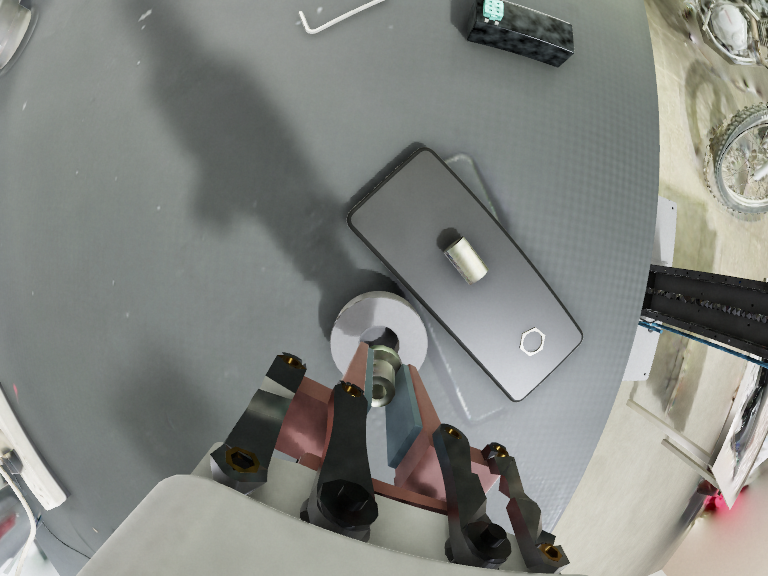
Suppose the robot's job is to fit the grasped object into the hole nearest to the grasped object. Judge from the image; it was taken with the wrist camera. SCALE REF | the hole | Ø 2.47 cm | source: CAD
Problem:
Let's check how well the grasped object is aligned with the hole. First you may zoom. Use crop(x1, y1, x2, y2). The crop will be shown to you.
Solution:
crop(290, 300, 420, 430)
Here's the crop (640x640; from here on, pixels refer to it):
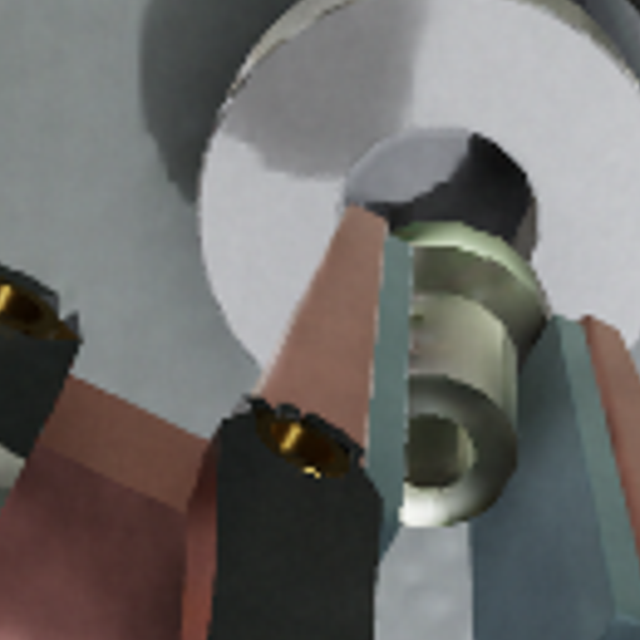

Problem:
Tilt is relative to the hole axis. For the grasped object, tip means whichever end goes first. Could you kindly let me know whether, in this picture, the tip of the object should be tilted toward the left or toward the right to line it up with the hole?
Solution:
The tip should be tilted toward the left.

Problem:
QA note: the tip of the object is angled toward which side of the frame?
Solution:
Right

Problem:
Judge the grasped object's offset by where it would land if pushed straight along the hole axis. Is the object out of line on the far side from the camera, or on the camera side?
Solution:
On the far side from the camera, 1.5 mm.

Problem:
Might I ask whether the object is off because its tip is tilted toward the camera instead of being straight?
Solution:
Yes
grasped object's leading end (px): (438, 328)
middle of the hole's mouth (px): (437, 224)
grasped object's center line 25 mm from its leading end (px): (427, 441)
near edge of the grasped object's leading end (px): (435, 220)
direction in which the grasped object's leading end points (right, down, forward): [0.03, -0.19, 0.98]
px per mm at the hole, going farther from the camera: 7.8
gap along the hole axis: 31.2 mm
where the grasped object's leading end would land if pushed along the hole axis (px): (436, 235)
